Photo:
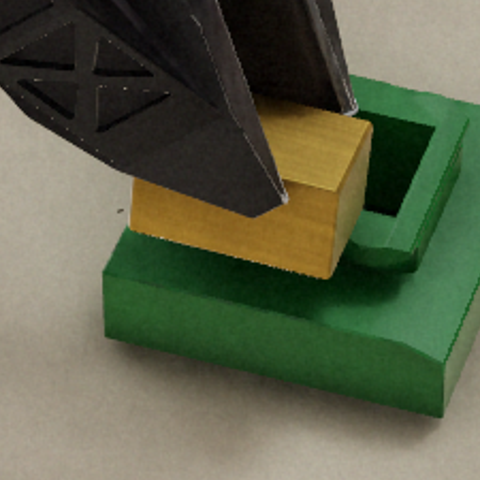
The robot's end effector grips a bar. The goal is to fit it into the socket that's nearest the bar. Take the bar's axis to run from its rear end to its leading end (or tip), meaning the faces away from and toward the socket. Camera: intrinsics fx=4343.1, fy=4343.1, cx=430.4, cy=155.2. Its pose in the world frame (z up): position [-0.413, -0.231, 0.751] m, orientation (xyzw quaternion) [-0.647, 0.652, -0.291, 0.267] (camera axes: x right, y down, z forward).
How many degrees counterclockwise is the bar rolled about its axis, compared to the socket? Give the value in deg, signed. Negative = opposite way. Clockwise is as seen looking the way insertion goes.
1
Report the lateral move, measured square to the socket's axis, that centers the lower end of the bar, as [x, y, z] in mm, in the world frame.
[15.7, -8.3, 0.0]
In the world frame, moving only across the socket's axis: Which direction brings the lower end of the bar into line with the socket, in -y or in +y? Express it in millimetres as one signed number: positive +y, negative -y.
-8
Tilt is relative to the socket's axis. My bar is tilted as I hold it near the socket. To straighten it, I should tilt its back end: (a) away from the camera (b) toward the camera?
b
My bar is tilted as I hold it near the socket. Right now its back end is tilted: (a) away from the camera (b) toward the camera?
a
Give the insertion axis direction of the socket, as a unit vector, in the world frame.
[0.00, 0.00, -1.00]
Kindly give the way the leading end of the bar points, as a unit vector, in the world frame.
[-0.10, 0.08, -0.99]
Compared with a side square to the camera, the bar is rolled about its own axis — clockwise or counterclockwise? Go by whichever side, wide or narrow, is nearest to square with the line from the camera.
clockwise
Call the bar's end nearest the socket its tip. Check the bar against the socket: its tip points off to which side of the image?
Left
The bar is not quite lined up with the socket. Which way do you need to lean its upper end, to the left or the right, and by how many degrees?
To the left, 4°
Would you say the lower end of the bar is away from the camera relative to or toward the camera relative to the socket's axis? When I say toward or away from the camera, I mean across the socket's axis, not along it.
toward
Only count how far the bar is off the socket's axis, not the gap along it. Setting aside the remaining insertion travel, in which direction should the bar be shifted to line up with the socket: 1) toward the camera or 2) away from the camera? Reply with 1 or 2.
2
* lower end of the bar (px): [246, 221]
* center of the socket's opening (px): [313, 148]
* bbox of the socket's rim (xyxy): [186, 79, 437, 218]
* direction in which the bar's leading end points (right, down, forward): [-0.10, 0.79, 0.61]
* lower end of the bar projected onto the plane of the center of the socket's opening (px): [246, 235]
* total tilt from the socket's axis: 7 degrees
